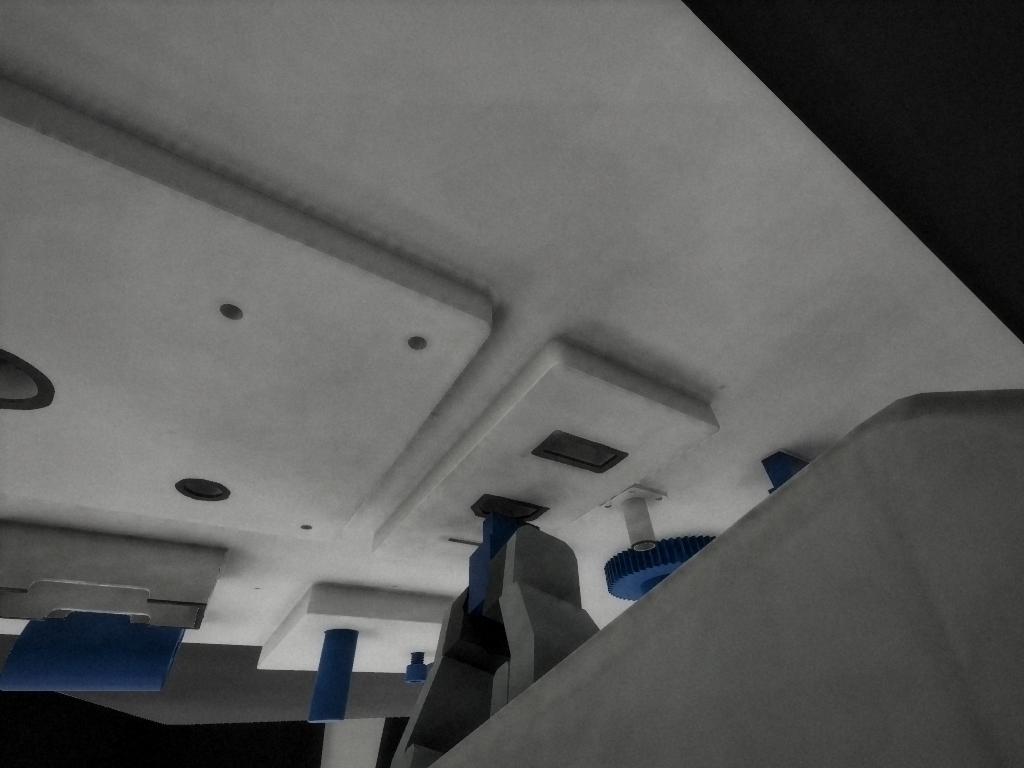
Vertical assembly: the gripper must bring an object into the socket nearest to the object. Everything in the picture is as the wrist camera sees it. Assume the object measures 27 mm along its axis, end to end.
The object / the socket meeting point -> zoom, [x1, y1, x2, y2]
[450, 460, 570, 580]
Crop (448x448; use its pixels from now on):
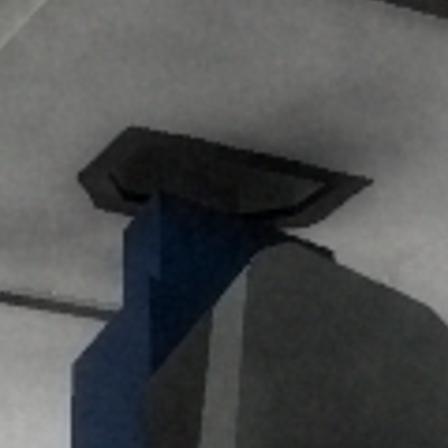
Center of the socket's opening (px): (212, 189)
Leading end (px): (223, 247)
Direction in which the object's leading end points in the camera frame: [-0.06, -0.55, 0.83]
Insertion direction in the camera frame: [-0.05, -0.75, 0.65]
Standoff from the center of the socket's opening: 3.9 mm
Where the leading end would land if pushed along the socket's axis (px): (221, 202)
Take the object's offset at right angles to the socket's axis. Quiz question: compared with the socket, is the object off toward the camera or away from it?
Away from it
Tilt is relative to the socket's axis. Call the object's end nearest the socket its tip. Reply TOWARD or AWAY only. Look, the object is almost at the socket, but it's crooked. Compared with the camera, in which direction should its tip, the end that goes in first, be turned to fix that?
TOWARD
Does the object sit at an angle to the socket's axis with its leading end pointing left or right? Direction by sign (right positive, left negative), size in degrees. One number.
-0.7
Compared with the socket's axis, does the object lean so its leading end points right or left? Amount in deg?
Left, 0.7°
